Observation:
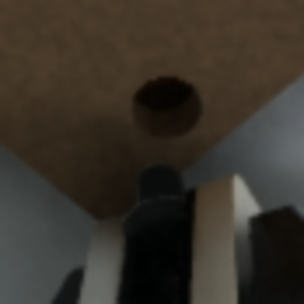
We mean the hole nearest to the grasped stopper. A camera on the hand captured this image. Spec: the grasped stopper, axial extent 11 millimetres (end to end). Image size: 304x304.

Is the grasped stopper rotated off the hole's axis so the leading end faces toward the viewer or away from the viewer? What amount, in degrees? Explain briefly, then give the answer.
Leading end at (159, 178)
10 mm back along its center line: (166, 242)
If it were straight, that would be at (166, 232)
The difference has a component of 11.5 px away from the viewer
At about 7.07 px/mm, that's 11.5 / 7.07 = 1.6 mm
Its tail end leans asin(1.6 / 10) = 9° that way, so its leading end points toward the viewer
Answer: 9° toward
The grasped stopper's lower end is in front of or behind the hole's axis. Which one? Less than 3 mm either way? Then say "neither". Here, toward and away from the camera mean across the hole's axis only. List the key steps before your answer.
Leading end at (159, 178), hole at (166, 108)
Gap along the axis ≈ 2.6 mm
Pushed straight in, it lands at (157, 165)
Its miss has a component of 55.5 px away from the viewer
Scale that way ≈ 6.68 px/mm
Offset = 55.5 / 6.68 = 8.3 mm
Answer: behind
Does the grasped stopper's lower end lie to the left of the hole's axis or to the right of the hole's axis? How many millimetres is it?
2.2 mm left
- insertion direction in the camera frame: [-0.03, -0.38, 0.93]
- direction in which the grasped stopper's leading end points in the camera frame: [-0.04, -0.52, 0.85]
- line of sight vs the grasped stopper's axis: 46°
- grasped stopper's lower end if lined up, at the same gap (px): (168, 119)
